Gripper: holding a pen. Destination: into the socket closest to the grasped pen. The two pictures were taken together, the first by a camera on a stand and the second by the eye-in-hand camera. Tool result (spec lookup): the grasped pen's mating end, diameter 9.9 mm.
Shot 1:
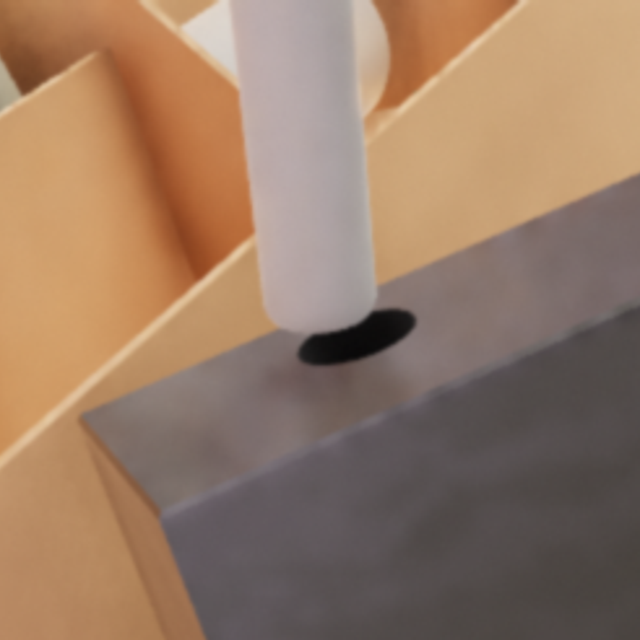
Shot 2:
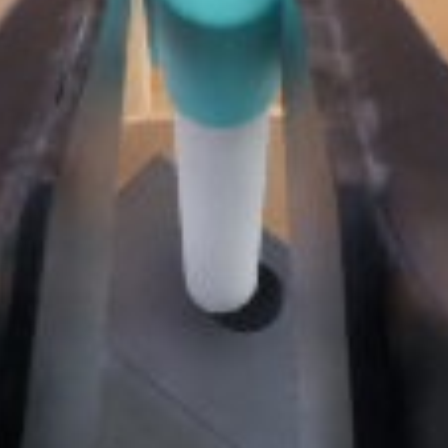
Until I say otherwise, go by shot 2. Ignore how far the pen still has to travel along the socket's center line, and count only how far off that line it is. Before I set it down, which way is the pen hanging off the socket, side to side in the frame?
Left

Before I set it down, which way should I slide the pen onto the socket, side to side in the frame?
Right
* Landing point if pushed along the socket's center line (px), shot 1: [334, 354]
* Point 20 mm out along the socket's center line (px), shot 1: [289, 129]
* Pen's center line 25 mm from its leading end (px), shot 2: [221, 229]
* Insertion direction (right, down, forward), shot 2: [-0.01, 0.66, 0.75]
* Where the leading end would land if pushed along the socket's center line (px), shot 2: [221, 293]

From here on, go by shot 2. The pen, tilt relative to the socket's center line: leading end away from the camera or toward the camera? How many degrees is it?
14° away
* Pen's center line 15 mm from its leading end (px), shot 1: [305, 154]
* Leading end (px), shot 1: [321, 312]
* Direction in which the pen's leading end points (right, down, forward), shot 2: [-0.01, 0.45, 0.89]
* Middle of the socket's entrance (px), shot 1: [356, 336]
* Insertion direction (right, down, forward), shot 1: [0.29, 0.85, 0.43]
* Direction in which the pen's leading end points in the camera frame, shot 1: [0.08, 0.83, 0.56]
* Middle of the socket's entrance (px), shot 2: [244, 296]
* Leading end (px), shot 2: [221, 278]
